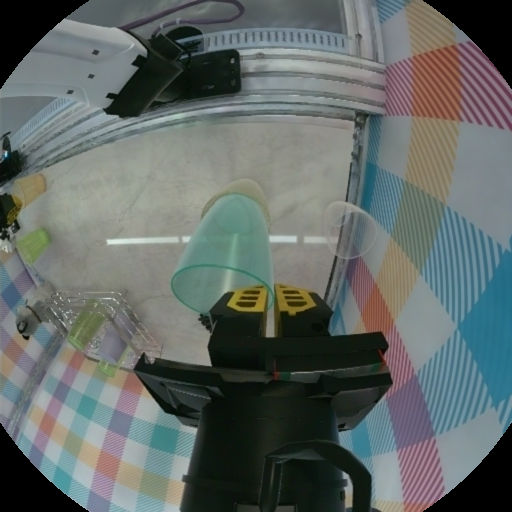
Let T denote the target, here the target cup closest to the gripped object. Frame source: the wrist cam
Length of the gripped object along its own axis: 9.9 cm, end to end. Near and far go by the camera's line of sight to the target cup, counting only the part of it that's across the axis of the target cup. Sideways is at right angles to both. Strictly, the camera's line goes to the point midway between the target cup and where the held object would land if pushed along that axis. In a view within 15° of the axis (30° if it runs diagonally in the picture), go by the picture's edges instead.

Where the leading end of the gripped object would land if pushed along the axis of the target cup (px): [238, 211]

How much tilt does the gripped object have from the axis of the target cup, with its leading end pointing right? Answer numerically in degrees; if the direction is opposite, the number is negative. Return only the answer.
-5

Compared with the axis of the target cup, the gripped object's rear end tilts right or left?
Right
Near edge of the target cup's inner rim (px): [245, 194]
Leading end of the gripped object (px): [237, 214]
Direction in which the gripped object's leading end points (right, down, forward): [0.06, -0.76, 0.65]
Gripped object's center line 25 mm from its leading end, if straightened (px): [233, 224]

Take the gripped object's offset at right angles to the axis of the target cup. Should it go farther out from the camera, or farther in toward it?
Farther out from the camera, 18 mm.
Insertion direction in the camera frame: [0.06, -0.55, 0.83]
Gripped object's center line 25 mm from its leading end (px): [234, 230]
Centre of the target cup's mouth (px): [234, 225]

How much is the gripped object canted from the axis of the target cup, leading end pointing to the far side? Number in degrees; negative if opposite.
-15
